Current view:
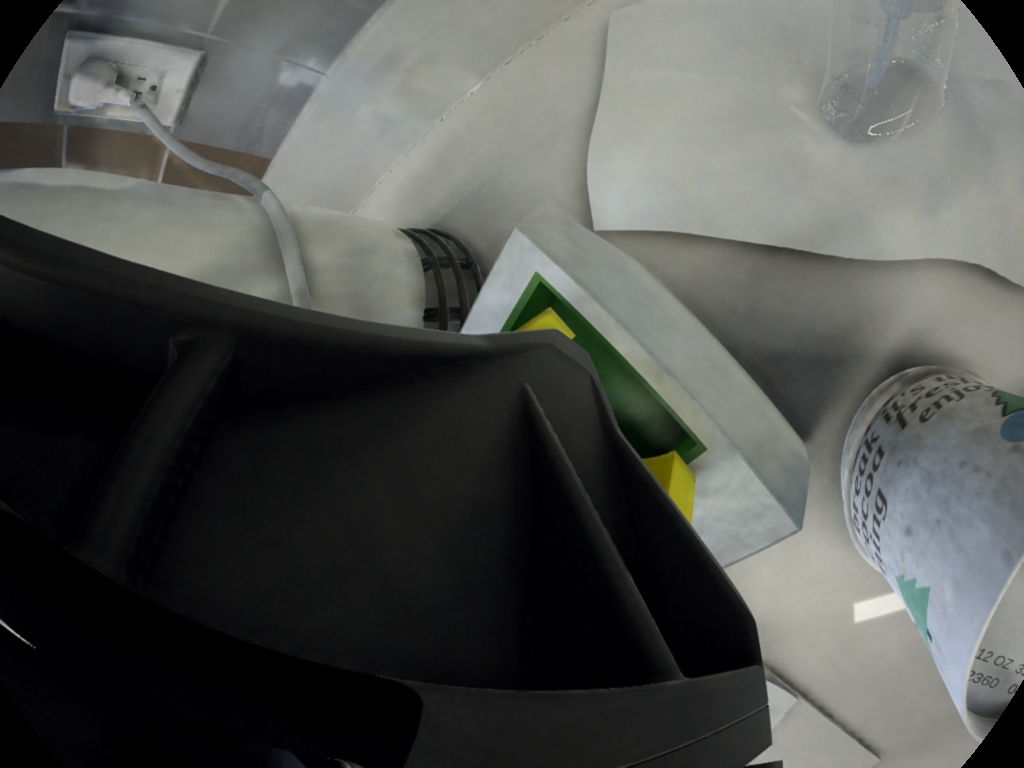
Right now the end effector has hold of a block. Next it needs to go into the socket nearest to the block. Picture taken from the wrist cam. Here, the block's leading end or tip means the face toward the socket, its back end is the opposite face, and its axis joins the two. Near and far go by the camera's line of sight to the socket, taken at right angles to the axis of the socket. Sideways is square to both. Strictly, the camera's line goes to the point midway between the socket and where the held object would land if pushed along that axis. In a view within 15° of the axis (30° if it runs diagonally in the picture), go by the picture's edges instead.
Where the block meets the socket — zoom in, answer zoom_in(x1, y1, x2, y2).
zoom_in(380, 210, 760, 590)
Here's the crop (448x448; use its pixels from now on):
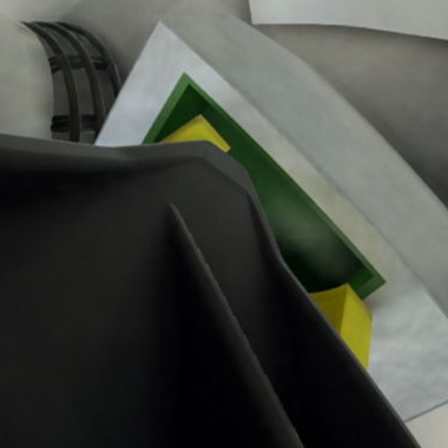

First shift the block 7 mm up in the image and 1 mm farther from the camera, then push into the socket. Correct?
No. Tilt the block's back end 10.4° up in the image and 10.8° farther from the camera, pivoting on its leading end. Twist it 8.5° counterclockwise, as seen from its back end. Then make that move, and push it straight in.

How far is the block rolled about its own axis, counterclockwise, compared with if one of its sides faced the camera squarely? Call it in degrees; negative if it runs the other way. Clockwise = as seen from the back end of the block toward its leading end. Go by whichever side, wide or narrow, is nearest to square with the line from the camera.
-21.2

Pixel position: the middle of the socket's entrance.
[242, 217]

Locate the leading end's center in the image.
[245, 251]

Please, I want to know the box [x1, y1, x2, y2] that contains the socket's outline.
[135, 82, 374, 339]

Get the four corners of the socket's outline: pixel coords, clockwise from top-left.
[189, 82], [374, 276], [286, 339], [135, 170]

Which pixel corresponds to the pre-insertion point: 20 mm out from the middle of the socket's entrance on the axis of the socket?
[197, 248]

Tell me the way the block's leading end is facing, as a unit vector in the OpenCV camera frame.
[0.42, -0.37, 0.83]

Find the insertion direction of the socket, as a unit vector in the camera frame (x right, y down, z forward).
[0.64, -0.33, 0.69]

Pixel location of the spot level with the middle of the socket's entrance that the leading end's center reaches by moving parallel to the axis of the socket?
[262, 238]
